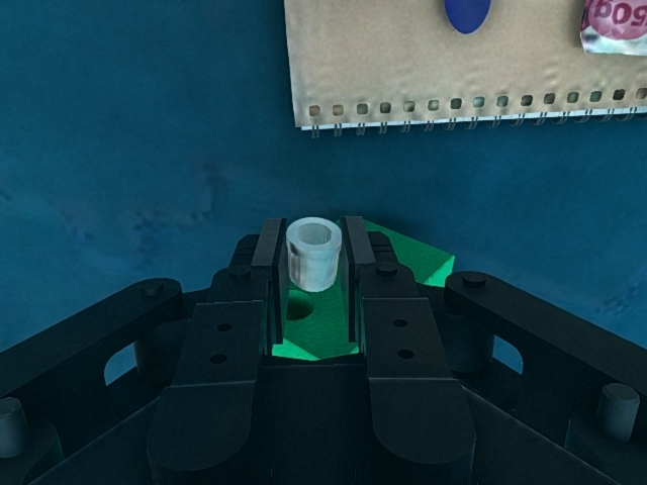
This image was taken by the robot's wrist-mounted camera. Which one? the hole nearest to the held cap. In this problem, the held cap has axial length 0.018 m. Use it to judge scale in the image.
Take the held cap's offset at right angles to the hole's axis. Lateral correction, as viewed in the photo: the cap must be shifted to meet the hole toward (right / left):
Left
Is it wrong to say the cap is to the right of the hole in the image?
No
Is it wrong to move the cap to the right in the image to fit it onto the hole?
Yes
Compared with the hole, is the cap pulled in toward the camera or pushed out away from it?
Pulled in
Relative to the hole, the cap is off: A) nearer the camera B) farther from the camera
A
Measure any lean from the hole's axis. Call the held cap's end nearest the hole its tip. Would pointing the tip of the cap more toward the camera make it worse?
No
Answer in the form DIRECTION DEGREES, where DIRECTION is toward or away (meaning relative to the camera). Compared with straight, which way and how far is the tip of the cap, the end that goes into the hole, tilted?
away 6.1
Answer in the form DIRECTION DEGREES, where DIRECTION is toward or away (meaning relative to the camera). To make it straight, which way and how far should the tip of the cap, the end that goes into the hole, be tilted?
toward 6.1
